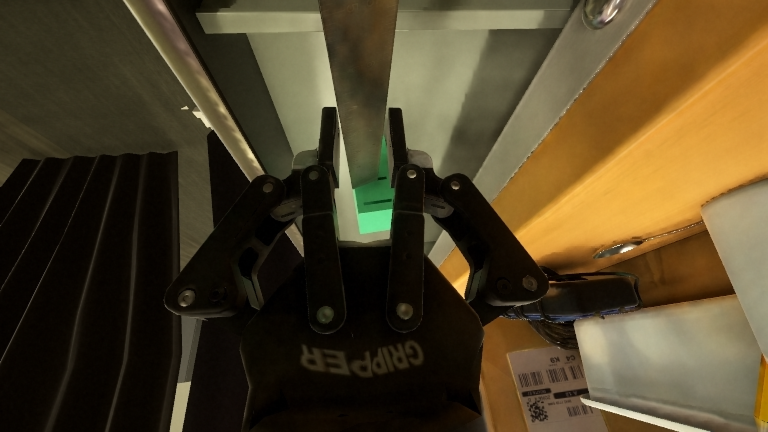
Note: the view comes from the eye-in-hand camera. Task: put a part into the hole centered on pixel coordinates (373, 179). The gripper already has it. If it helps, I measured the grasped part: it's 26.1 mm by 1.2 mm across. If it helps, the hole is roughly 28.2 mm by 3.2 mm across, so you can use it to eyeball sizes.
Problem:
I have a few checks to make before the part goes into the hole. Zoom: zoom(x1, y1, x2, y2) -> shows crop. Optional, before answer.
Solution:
zoom(300, 60, 440, 200)
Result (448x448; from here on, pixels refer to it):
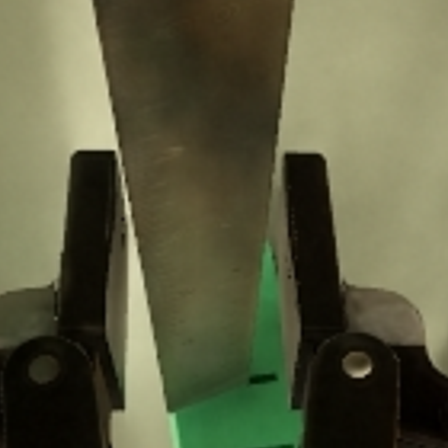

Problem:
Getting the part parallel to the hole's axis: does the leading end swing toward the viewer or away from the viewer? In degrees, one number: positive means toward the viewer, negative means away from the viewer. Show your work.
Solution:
Leading end at [208, 397]
50 mm back along its center line: [206, 333]
If it were straight, that would be at [206, 284]
The difference has a component of 43.3 px toward the viewer
At about 3.22 px/mm, that's 43.3 / 3.22 = 13.4 mm
Its back end leans asin(13.4 / 50) = 16° that way, so its leading end points away from the viewer
Answer: 16

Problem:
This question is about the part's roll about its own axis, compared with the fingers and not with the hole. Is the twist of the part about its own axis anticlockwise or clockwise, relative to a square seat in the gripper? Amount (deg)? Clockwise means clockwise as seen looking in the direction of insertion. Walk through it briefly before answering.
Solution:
Across its leading end, its midline runs from [167, 413] to [248, 381]
Square in the fingers, that would run from [164, 398] to [251, 397]
So it's rolled about 21° anticlockwise
Answer: 21° anticlockwise

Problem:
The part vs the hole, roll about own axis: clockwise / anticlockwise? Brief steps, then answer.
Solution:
Across its leading end, its midline runs from [167, 413] to [248, 381]
Matched to the hole, that would run from [164, 403] to [251, 391]
So it's rolled about 13° anticlockwise
Answer: anticlockwise

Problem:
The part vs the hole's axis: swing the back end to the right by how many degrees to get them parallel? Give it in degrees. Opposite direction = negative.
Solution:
0

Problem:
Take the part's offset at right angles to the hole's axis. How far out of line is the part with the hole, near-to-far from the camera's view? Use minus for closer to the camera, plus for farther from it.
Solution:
-13.2 mm

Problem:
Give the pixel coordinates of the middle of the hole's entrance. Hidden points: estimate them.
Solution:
[234, 382]

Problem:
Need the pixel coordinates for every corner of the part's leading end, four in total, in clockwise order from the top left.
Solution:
[166, 411], [247, 380], [248, 383], [168, 415]

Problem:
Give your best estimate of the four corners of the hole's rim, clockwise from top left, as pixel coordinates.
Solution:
[189, 384], [276, 372], [278, 381], [191, 392]

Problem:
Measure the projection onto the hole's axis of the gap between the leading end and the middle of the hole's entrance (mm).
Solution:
11.1

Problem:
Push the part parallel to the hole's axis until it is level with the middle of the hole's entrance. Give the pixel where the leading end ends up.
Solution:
[208, 417]
